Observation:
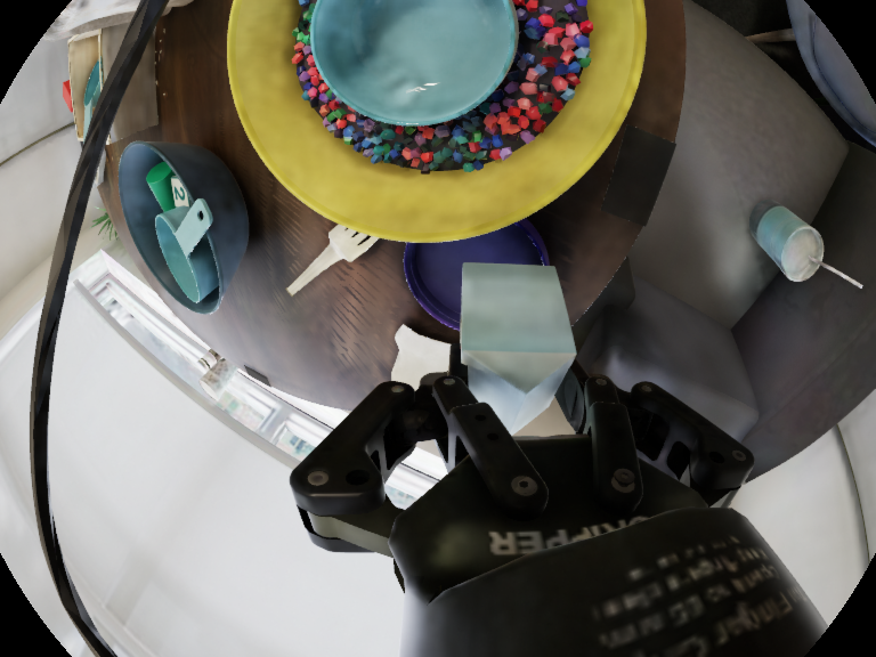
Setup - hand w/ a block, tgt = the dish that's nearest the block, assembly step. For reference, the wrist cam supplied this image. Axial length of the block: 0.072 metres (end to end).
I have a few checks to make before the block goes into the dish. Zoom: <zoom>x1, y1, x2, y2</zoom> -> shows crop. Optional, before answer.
<zoom>340, 130, 670, 460</zoom>
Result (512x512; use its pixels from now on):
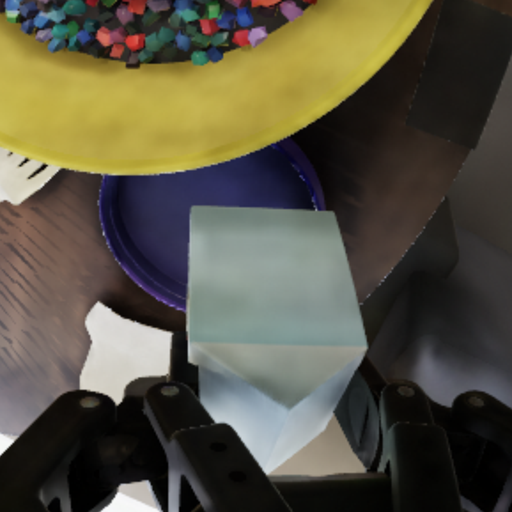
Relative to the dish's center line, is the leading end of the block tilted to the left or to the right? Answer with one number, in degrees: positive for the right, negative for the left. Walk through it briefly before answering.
Leading end at [255, 259]
50 mm back along its center line: [262, 380]
If it were straight, that would be at [219, 356]
The difference has a component of 51.5 px to the right
At about 3.36 px/mm, that's 51.5 / 3.36 = 15.3 mm
Its rear end leans asin(15.3 / 50) = 18° that way, so its leading end points to the left
Answer: -18
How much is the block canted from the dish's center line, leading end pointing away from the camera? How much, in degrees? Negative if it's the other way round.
-6
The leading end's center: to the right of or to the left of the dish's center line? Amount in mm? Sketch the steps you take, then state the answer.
Leading end at [255, 259], dish at [205, 229]
Gap along the axis ≈ 14.2 mm
Pushed straight in, it lands at [262, 238]
Its miss has a component of 56.2 px to the right
Scale that way ≈ 2.61 px/mm
Offset = 56.2 / 2.61 = 21.5 mm
Answer: right, 21.5 mm
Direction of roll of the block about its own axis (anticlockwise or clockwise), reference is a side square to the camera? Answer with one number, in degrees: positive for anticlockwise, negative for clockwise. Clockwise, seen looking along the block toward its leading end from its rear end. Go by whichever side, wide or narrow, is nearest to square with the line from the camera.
-10
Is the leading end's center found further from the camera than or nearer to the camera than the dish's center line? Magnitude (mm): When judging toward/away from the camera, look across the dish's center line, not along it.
nearer, 6.7 mm
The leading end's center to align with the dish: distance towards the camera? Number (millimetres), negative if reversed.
-6.7
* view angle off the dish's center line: 35°
